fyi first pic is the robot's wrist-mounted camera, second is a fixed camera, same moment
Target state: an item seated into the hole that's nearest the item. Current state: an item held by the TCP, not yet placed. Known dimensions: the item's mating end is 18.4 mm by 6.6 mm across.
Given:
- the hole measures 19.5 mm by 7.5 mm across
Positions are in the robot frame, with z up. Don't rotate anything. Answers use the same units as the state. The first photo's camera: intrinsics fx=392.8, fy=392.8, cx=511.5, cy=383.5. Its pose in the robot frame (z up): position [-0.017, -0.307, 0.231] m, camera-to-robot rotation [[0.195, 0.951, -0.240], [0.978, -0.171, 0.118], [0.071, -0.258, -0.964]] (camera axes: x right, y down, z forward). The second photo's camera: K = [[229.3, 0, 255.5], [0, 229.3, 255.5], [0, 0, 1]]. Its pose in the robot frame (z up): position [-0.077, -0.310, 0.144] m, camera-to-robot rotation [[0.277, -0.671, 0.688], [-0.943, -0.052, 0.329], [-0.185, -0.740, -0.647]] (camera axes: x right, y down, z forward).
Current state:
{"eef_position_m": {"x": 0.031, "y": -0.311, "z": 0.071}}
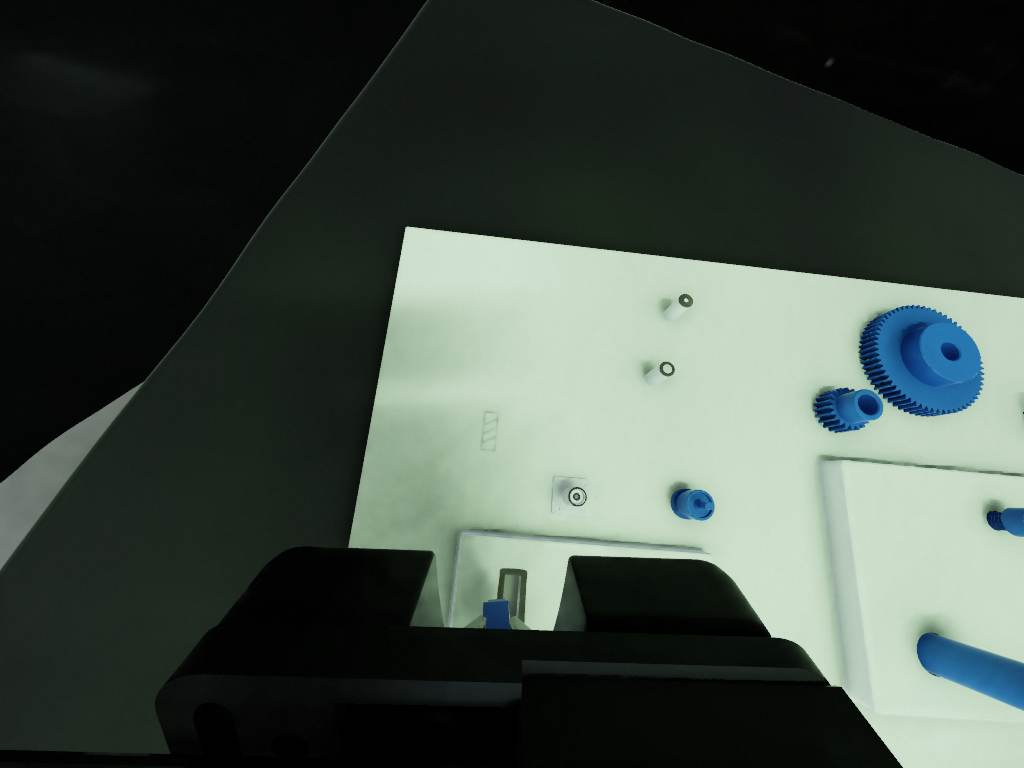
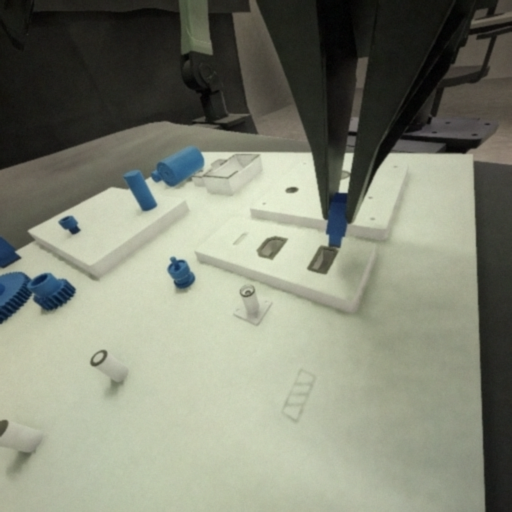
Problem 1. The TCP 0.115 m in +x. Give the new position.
{"x": 0.146, "y": -0.311, "z": 0.071}
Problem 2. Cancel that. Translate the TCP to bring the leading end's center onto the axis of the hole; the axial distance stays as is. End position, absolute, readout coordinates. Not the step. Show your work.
Now at {"x": 0.031, "y": -0.311, "z": 0.071}
Move by {"x": -0.004, "y": 0.007, "z": 0.000}
x: 0.031 - 0.004 = 0.027
y: -0.311 + 0.007 = -0.304
z: 0.071 + 0.000 = 0.071
Final answer: {"x": 0.027, "y": -0.304, "z": 0.071}
